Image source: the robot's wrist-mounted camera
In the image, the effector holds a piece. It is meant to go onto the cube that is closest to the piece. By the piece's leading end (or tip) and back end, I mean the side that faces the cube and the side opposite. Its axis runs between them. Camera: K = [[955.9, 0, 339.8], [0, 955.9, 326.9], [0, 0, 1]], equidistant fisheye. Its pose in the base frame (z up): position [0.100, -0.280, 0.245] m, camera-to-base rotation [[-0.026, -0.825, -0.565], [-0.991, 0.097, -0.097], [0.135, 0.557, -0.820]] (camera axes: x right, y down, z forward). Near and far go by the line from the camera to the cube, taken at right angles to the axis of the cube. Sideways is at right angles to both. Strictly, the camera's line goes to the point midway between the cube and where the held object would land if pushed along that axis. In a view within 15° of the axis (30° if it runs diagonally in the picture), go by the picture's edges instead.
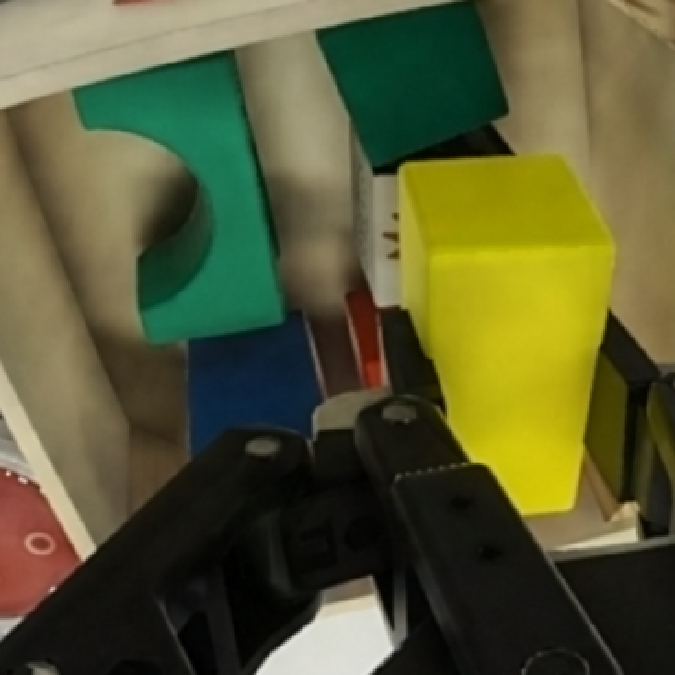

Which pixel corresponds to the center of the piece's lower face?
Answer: (477,297)

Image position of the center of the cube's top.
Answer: (449,238)

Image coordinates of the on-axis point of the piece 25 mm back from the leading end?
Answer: (502,386)

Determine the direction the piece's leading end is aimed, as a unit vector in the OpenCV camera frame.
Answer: [-0.06, -0.62, 0.78]

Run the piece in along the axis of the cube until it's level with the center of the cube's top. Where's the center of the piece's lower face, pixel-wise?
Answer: (456,253)

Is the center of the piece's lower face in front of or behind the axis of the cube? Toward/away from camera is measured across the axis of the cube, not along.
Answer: Behind

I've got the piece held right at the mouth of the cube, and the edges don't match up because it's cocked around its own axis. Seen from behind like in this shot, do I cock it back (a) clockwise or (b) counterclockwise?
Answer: a

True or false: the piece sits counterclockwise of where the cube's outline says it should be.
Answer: True.

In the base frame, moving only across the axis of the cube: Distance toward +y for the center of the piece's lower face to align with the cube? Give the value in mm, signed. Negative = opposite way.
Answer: +1.6

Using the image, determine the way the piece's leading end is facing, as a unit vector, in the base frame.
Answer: [0.07, -0.08, -0.99]

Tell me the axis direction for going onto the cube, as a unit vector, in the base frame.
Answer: [0.00, 0.00, -1.00]

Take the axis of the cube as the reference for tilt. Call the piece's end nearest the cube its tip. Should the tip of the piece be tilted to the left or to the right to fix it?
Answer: The tip should be tilted to the left.

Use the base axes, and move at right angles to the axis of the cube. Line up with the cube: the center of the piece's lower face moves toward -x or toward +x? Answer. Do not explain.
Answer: +x

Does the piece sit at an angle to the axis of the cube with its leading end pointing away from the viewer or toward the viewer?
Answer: Toward

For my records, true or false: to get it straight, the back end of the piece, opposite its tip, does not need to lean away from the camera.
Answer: True
